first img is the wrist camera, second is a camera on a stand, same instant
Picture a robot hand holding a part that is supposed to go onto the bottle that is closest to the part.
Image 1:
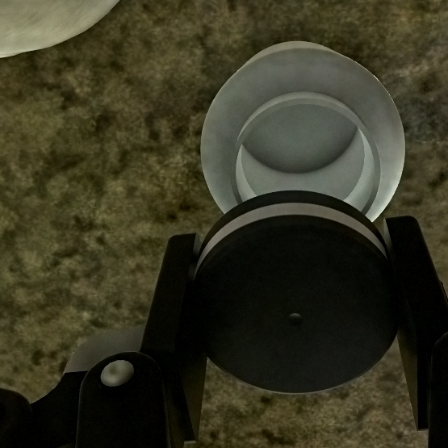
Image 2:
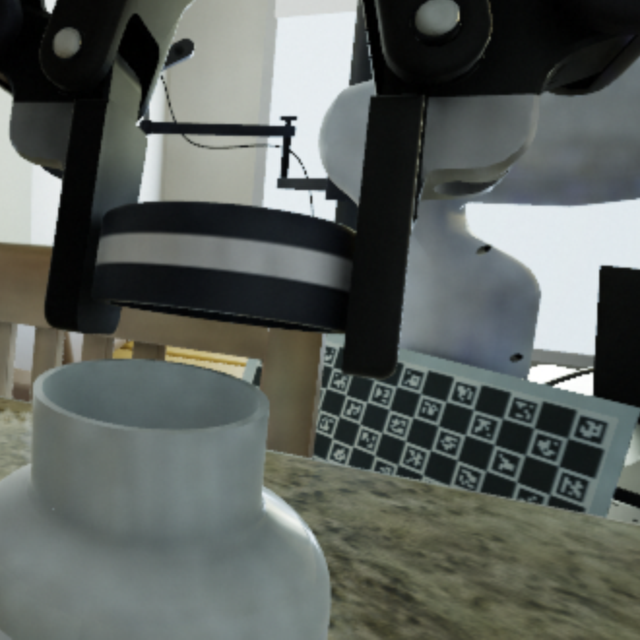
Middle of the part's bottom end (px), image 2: x=215, y=317
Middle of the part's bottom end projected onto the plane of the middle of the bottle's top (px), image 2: x=212, y=361
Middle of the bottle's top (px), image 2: x=148, y=389
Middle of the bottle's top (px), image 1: x=304, y=173
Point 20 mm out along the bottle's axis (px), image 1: x=308, y=198
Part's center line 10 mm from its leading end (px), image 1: x=294, y=304

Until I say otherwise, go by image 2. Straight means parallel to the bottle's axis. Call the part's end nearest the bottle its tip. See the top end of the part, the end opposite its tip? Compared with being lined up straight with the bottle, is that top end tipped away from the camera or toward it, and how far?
Away from the camera, 13.2 degrees.
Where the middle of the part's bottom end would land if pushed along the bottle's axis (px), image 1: x=292, y=260
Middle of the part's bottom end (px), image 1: x=293, y=273

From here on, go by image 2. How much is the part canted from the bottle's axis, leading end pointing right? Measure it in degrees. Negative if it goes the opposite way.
-4.0

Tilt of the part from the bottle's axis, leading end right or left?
Left
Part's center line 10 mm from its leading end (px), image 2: x=223, y=254

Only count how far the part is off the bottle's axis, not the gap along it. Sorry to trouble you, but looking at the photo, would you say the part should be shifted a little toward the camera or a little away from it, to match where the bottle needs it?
toward

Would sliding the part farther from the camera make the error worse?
Yes
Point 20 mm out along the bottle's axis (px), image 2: x=155, y=244

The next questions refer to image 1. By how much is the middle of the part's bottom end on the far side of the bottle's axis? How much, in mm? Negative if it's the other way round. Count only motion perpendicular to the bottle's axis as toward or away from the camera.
19

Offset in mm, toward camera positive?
-19 mm
